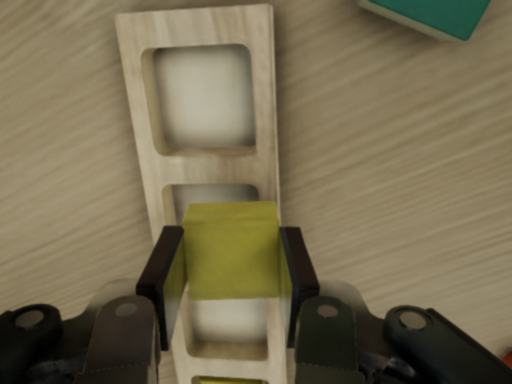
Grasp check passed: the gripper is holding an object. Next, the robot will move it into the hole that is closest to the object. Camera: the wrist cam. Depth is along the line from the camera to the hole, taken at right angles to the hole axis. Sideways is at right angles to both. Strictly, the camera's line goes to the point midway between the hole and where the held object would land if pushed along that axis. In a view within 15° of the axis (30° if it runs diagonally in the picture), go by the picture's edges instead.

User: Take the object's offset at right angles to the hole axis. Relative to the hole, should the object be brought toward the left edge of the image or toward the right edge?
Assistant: It should be brought toward the left edge.
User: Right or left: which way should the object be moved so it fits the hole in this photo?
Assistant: left
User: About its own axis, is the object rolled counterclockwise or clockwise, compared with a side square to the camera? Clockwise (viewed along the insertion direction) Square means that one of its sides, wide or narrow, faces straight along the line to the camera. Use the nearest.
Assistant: counterclockwise
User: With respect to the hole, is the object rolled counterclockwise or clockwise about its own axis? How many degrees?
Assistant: clockwise, 1°
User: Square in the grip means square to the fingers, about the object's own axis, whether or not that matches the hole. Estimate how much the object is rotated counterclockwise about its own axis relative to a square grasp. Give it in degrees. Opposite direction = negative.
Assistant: 3
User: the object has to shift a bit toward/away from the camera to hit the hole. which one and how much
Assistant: away, 6.4 mm
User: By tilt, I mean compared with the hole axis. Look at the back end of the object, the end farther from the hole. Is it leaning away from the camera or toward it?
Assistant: Toward it
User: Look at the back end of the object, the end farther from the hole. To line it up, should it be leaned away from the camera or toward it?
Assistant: Away
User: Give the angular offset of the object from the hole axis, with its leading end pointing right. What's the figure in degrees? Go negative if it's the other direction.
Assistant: -7
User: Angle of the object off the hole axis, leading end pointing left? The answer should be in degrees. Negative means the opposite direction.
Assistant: 7
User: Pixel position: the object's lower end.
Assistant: [234, 239]
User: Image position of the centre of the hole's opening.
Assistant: [213, 228]
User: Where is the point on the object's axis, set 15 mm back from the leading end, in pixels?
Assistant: [232, 260]
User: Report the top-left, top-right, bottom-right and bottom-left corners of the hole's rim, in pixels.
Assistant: [160, 184], [258, 184], [263, 270], [173, 268]
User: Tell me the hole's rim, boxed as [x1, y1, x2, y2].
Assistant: [160, 184, 263, 270]
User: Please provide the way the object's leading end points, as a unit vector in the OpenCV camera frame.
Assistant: [-0.02, -0.36, 0.93]
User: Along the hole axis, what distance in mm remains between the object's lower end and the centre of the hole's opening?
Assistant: 11.7 mm
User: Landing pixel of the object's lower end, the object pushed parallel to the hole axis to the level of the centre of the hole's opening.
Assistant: [239, 224]
